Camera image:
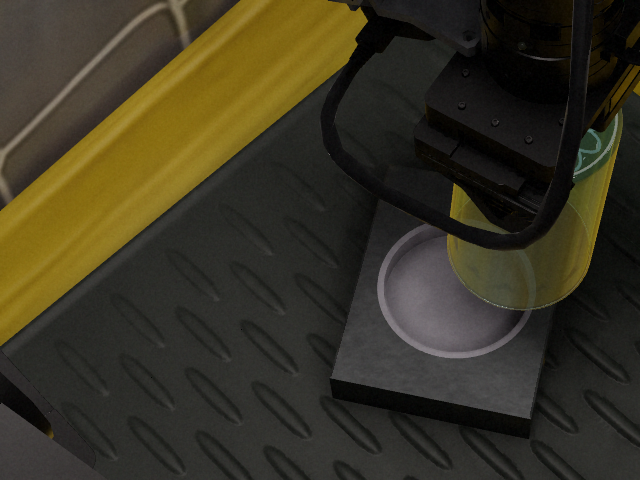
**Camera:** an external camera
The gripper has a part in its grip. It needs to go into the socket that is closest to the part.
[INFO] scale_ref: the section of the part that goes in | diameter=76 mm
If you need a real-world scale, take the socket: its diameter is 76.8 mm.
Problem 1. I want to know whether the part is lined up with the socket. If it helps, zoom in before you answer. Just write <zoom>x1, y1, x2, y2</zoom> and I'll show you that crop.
<zoom>280, 120, 640, 480</zoom>
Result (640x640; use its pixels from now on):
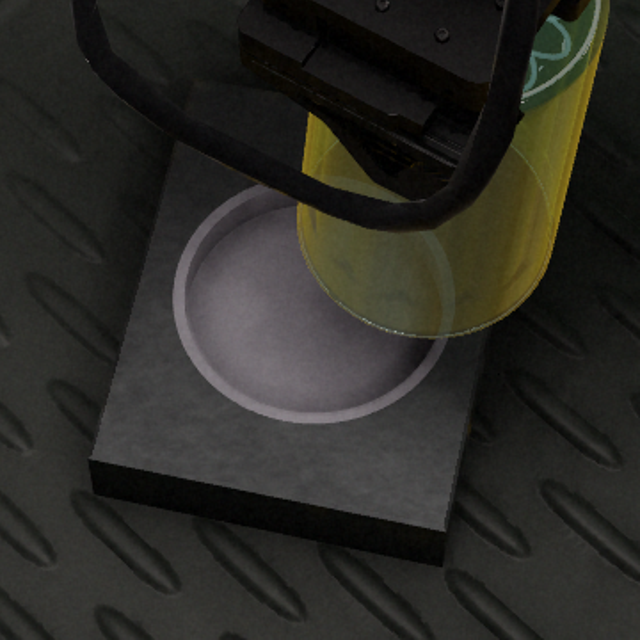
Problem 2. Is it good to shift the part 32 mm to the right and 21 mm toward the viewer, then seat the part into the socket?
No. That move goes the wrong way. Swing the part's top 3° to the left and 3° away from the viewer, pivoting on its bottom. Move the part 32 mm to the left and 21 mm toward the viewer. Then push it straight in.
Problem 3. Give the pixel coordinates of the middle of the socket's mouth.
(313, 296)
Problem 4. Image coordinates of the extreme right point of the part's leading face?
(554, 229)
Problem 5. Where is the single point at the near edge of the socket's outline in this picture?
(307, 412)
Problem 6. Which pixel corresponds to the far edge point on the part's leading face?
(428, 109)
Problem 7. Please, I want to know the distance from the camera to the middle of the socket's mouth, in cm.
83.5 cm
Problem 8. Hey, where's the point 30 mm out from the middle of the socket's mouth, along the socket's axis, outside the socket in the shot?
(313, 247)
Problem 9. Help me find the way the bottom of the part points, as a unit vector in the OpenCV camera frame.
[0.03, 0.44, 0.90]
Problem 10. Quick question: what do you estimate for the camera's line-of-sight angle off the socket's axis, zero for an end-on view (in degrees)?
28°
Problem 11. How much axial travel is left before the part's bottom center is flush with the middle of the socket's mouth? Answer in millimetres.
10 mm
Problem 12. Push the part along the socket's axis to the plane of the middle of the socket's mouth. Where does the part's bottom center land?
(424, 239)
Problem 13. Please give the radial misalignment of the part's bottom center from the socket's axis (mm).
38 mm
